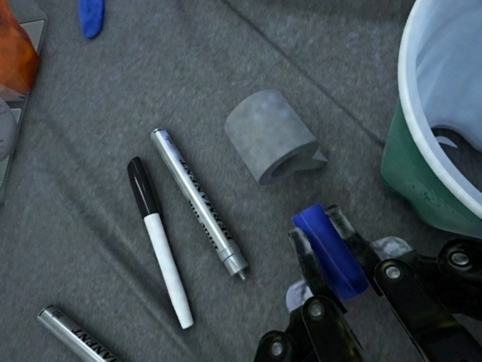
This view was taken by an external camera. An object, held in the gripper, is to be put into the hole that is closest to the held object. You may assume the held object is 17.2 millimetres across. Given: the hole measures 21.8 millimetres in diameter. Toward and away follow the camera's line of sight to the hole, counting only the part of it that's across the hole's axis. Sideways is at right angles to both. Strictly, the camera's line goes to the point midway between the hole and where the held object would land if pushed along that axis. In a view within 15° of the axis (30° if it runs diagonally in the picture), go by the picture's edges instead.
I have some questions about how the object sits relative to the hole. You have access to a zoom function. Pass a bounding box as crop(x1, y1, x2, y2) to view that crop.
crop(230, 140, 430, 340)
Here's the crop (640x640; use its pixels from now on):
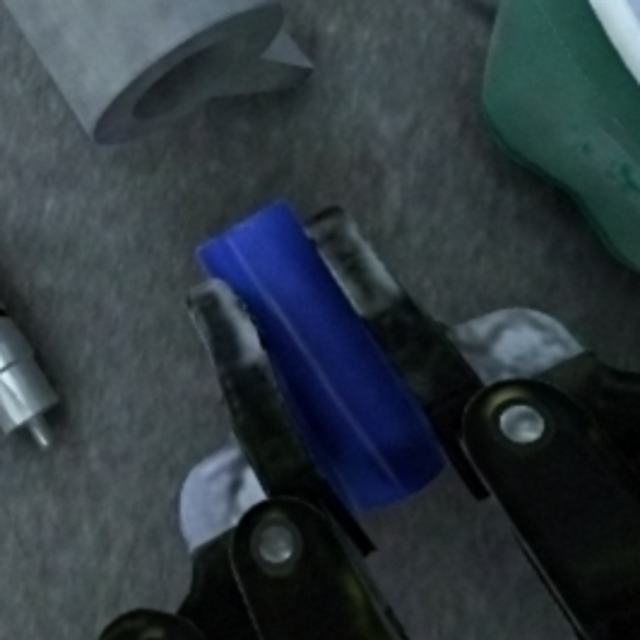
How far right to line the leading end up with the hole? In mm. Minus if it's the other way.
6.6
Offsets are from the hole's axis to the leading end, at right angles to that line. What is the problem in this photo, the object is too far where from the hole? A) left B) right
A
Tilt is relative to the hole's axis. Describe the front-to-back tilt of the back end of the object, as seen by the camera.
Leaning away from the camera
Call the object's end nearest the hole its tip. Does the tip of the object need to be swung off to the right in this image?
No.
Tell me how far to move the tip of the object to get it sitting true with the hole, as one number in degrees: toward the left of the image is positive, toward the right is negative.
2°
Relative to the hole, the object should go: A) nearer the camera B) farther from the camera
A
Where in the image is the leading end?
[238, 224]
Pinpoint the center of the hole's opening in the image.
[188, 80]
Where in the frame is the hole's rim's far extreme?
[197, 94]
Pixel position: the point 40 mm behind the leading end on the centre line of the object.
[385, 457]
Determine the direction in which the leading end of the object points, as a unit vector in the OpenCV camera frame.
[-0.50, -0.84, 0.22]
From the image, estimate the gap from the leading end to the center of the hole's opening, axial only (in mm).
23.5 mm
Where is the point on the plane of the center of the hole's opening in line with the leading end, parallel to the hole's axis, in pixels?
[157, 106]
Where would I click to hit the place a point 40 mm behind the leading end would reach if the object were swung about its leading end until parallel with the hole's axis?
[397, 458]
